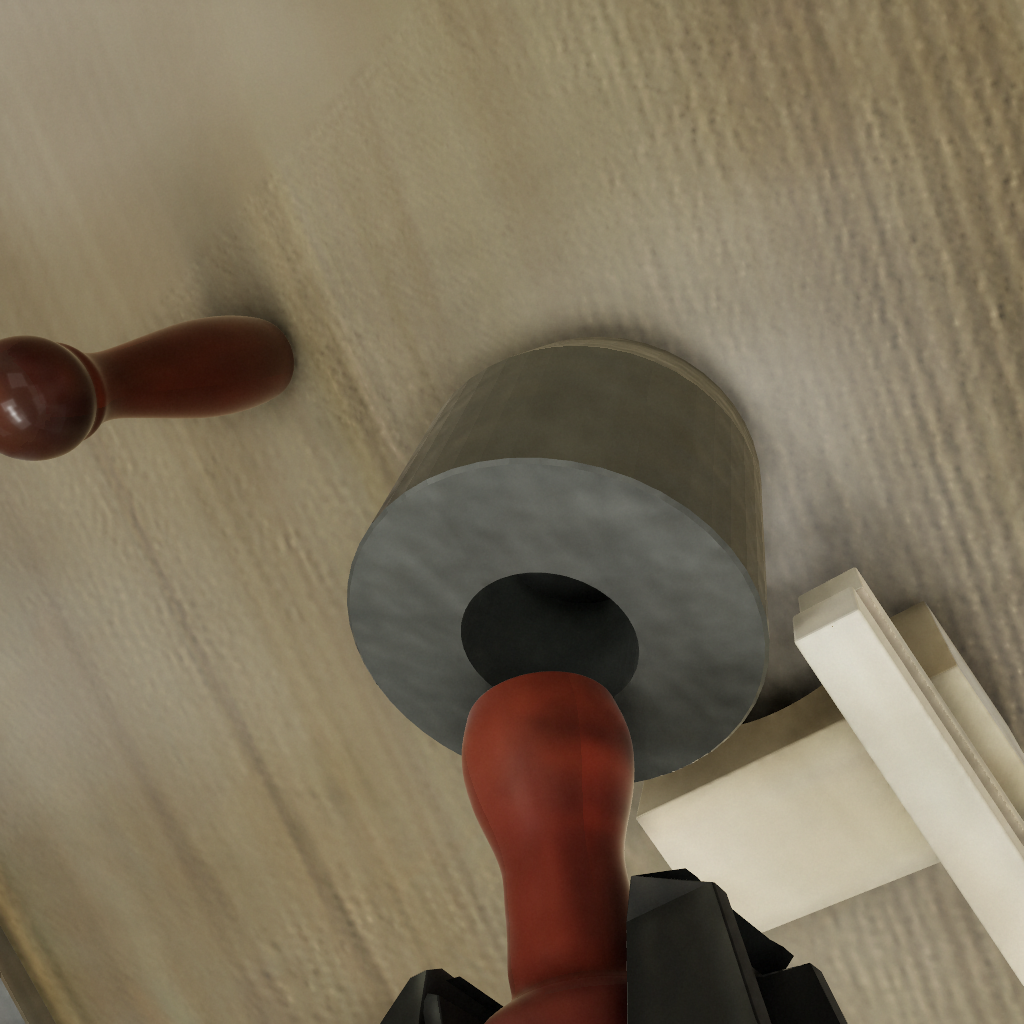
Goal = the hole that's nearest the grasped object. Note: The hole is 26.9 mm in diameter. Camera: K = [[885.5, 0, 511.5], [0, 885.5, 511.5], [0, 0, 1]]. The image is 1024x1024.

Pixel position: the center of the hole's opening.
[548, 645]
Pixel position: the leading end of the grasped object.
[541, 716]
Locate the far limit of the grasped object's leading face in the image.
[528, 760]
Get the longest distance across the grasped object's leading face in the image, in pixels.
153 px
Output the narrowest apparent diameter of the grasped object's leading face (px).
91 px
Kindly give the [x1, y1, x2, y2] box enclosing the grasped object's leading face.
[465, 667, 617, 760]
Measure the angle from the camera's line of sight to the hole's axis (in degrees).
43 degrees
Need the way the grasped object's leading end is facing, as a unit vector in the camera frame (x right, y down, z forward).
[-0.10, -0.66, 0.75]
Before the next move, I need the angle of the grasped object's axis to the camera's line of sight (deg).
55 degrees
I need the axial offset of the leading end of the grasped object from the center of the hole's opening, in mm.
5.7 mm
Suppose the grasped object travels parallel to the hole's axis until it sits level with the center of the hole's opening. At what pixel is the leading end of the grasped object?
[547, 689]
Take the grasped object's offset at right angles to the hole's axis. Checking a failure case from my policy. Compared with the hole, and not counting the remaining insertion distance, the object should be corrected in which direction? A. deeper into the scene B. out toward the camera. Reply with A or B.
B
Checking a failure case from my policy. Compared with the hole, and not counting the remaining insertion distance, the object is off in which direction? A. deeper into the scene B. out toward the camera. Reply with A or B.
A
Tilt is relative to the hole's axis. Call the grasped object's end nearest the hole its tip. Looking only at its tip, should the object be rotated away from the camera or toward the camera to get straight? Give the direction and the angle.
Away from the camera, 5°
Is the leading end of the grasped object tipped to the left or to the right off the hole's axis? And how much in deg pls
Left, 18 degrees
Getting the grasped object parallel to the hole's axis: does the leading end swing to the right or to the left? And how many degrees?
Right, 18 degrees
